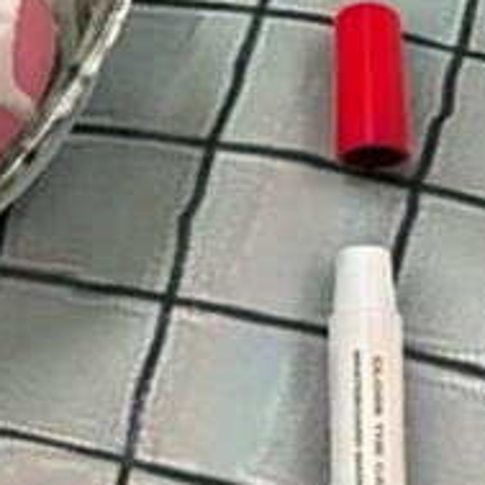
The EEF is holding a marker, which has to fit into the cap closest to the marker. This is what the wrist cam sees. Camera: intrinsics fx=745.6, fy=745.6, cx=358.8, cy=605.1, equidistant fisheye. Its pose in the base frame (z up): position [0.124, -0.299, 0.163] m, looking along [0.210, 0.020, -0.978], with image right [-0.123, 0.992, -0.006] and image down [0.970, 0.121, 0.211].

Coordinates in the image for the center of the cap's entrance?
[373, 157]

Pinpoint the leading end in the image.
[363, 252]

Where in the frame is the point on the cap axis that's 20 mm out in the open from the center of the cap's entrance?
[376, 243]

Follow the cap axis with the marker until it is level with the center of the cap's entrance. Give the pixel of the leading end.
[360, 158]

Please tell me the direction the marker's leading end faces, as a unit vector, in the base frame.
[-0.99, -0.14, -0.04]

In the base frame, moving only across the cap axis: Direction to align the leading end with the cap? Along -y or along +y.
+y

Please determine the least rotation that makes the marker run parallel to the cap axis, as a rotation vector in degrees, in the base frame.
[0, 2, 1]

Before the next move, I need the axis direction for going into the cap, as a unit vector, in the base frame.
[-0.99, -0.15, 0.00]

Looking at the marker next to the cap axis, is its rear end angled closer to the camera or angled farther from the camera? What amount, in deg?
Closer, 2.5°
